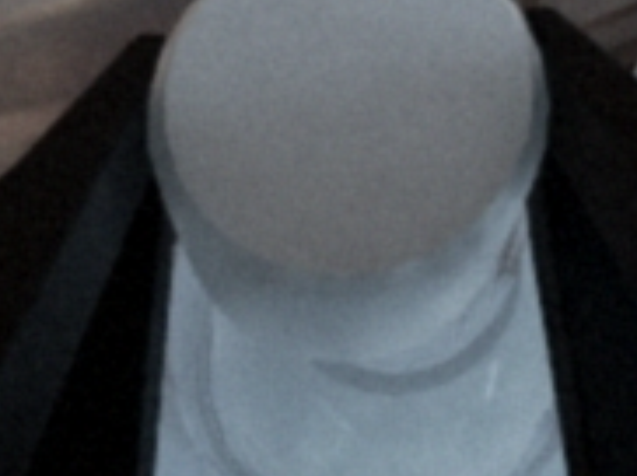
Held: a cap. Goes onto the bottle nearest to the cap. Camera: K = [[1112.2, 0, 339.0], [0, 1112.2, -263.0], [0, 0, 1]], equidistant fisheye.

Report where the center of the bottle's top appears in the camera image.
[404, 215]

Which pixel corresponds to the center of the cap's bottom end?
[345, 197]

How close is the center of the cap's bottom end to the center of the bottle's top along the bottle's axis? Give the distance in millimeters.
20.5 mm

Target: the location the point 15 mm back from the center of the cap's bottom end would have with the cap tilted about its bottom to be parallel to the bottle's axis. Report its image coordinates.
[344, 148]

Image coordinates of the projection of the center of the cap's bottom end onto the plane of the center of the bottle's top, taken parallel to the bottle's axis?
[347, 248]

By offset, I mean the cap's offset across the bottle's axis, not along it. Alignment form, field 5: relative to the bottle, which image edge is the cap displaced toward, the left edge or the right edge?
Left edge

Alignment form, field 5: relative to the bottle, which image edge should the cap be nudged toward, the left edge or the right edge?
Right edge

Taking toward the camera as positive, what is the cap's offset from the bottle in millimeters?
4.8 mm

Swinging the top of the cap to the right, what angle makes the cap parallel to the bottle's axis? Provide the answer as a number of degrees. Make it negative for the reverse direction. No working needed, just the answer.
-1
